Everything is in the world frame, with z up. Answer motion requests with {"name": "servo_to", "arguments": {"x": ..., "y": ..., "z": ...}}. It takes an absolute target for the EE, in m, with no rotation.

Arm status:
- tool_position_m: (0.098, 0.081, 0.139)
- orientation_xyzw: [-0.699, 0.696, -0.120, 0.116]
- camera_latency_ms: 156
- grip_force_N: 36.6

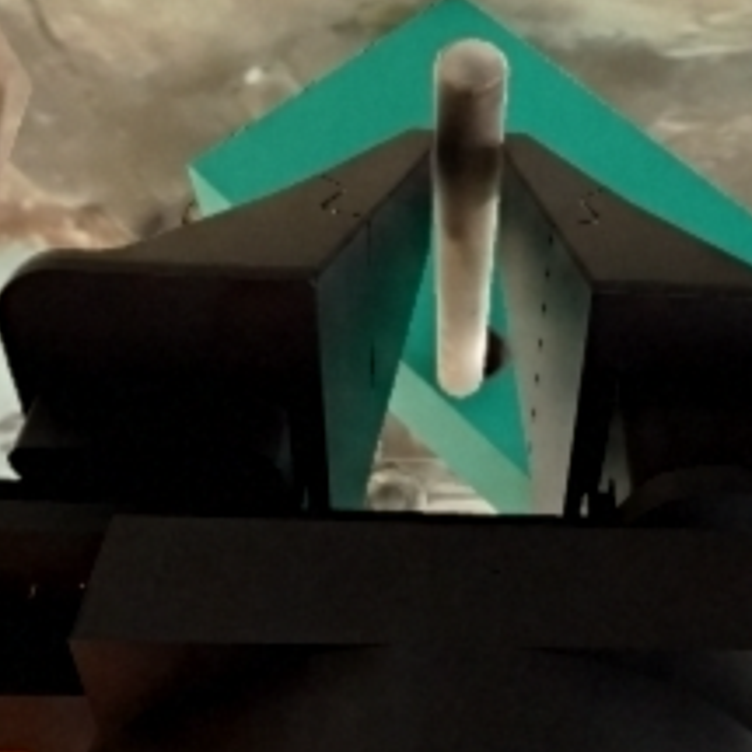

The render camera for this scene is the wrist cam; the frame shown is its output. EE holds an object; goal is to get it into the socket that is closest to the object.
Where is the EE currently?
(0.098, 0.081, 0.139)
